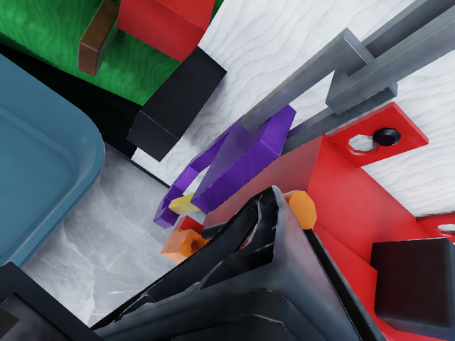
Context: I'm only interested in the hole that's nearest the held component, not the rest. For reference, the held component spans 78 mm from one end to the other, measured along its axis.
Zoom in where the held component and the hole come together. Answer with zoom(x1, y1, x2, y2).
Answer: zoom(160, 190, 260, 290)
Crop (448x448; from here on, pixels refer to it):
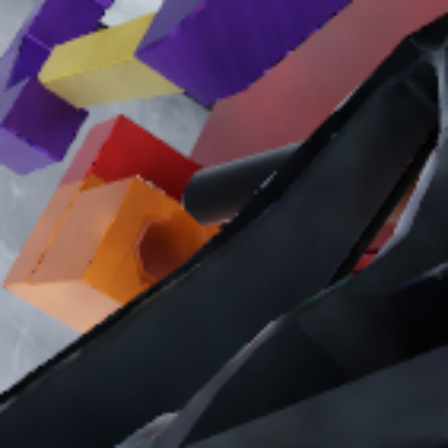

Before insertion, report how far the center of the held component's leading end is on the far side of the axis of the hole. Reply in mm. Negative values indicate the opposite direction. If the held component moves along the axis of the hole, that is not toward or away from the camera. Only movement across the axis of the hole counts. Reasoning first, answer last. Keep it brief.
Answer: Leading end at [192, 201], hole at [171, 250]
Gap along the axis ≈ 10.1 mm
Pushed straight in, it lands at [162, 208]
Its miss has a component of 1.7 px nearer to the camera
Scale that way ≈ 6.41 px/mm
Offset = 1.7 / 6.41 = 0.3 mm
So: -0.3

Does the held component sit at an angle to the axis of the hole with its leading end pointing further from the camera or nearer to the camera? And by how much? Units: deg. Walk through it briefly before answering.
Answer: Leading end at [192, 201]
10 mm back along its center line: [230, 192]
If it were straight, that would be at [225, 193]
The difference has a component of 5.3 px further from the camera
At about 6.83 px/mm, that's 5.3 / 6.83 = 0.8 mm
Its rear end leans asin(0.8 / 10) = 5° that way, so its leading end points nearer to the camera
So: 5° nearer

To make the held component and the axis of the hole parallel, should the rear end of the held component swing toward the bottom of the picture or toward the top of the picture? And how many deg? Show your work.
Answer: Leading end at [192, 201]
10 mm back along its center line: [230, 192]
If it were straight, that would be at [225, 193]
The difference has a component of 0.5 px toward the top of the picture
At about 7.85 px/mm, that's 0.5 / 7.85 = 0.1 mm
Its rear end leans asin(0.1 / 10) = 1° that way, so its leading end points toward the bottom of the picture
So: 1° down

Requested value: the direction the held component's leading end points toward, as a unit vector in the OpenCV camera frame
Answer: [-0.57, 0.31, 0.76]
